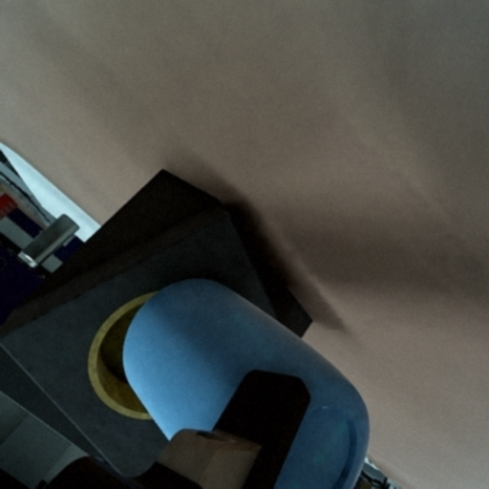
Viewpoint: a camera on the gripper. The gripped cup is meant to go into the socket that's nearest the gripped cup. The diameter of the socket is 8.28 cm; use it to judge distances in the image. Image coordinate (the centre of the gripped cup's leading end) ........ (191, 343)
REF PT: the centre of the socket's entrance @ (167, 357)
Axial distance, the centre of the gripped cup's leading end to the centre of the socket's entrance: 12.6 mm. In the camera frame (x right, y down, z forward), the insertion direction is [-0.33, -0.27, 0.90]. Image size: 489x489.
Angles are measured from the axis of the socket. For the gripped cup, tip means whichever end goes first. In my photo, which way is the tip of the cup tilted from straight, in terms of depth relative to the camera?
Away from the camera
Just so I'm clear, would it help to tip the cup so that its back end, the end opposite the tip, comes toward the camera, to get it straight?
No
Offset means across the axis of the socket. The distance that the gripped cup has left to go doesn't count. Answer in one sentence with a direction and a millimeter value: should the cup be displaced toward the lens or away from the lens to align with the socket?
It should be displaced 12.0 mm away from the lens.
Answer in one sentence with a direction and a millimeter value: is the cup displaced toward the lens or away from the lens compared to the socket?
It is displaced 12.0 mm toward the lens.
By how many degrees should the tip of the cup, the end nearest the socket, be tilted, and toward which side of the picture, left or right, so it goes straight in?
12.2° to the right
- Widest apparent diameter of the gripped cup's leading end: 139 px
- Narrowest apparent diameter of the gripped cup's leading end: 115 px
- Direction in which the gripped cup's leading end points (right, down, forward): [-0.50, -0.10, 0.86]
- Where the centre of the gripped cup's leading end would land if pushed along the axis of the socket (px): (187, 332)
